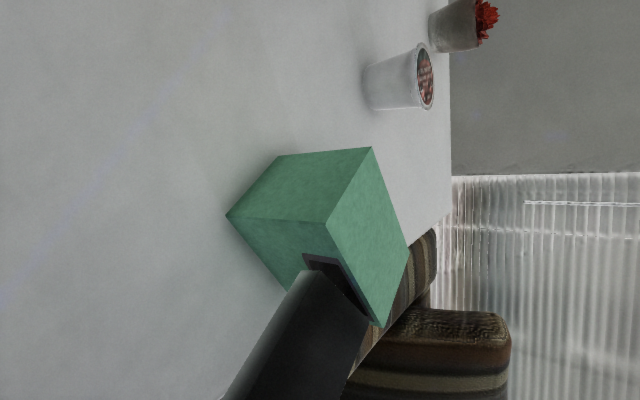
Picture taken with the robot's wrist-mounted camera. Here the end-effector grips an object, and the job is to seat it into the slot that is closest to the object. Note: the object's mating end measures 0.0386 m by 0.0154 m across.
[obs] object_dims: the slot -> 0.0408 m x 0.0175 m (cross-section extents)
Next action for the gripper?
Turn the object 16° clockwise, as seen from its rear end. Then push it straight in.
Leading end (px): (335, 295)
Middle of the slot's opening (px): (338, 289)
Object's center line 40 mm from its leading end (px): (288, 386)
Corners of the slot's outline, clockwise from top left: (304, 258), (338, 264), (368, 316), (338, 308)
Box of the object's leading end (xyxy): [302, 268, 370, 320]
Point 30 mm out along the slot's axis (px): (307, 353)
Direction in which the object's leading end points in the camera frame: [0.47, -0.69, 0.55]
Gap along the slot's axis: 3.2 mm
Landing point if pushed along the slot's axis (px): (338, 289)
